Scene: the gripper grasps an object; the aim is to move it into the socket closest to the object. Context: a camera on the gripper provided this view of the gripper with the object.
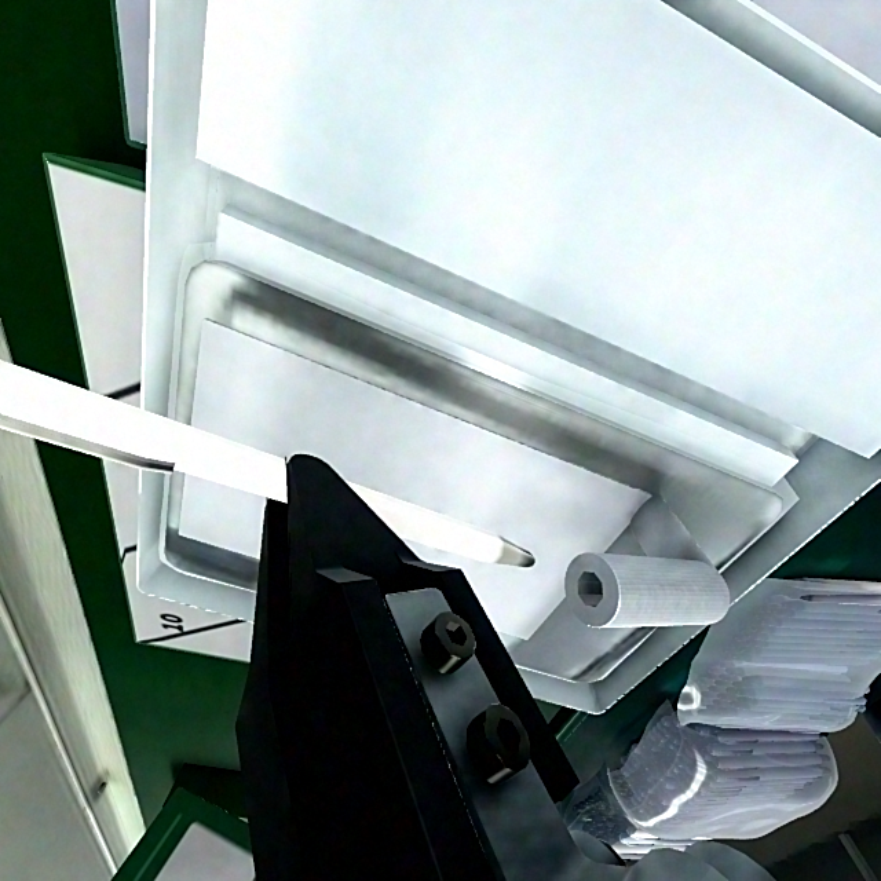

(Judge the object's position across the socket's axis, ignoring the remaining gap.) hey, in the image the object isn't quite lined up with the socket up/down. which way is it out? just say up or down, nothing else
up
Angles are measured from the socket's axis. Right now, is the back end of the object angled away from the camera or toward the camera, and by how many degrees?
Toward the camera, 6 degrees
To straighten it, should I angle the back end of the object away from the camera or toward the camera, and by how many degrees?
Away from the camera, 6 degrees
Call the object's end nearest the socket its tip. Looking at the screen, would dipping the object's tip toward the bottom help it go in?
No
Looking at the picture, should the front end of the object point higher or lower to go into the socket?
higher
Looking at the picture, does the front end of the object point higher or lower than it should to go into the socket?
lower
